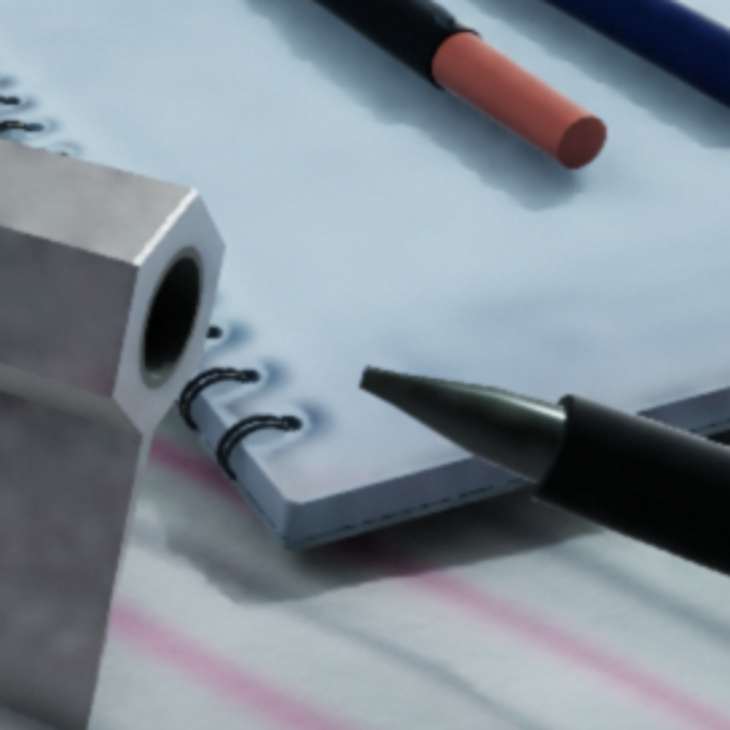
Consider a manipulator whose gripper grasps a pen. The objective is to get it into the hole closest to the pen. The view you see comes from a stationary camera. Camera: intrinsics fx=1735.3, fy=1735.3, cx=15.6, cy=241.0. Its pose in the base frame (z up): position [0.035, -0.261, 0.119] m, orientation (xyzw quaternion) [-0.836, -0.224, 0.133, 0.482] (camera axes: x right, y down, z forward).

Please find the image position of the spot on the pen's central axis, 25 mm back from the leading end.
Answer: [654, 483]

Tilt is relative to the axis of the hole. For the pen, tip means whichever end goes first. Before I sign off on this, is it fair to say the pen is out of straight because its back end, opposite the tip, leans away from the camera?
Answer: Yes

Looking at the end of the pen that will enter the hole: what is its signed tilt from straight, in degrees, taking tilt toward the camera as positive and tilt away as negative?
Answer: 19°

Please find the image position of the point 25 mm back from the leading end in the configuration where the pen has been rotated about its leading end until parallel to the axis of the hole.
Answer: [671, 467]

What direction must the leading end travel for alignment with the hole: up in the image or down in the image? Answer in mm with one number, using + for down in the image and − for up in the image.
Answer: 0

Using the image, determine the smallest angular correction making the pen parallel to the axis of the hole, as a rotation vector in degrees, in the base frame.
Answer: [0, -14, -14]

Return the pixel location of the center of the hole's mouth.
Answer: [172, 317]

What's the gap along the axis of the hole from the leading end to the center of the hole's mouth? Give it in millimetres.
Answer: 18 mm

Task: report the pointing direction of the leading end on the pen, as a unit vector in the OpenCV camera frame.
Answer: [-0.93, -0.34, 0.12]

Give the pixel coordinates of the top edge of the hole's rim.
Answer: [190, 256]

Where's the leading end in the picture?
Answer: [362, 376]

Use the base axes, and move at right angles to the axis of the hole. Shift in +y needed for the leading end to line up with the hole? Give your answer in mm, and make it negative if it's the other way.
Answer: 0

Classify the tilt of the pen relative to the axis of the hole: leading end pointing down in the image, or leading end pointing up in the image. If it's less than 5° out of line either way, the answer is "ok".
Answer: ok

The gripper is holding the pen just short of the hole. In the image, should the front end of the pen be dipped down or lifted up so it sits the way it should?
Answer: down

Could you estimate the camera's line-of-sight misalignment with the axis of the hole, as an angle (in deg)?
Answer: 70°

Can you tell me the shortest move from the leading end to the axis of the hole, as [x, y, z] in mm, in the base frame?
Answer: [0.0, 0.0, 0.3]

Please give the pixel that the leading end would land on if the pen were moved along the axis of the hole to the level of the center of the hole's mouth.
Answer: [172, 320]
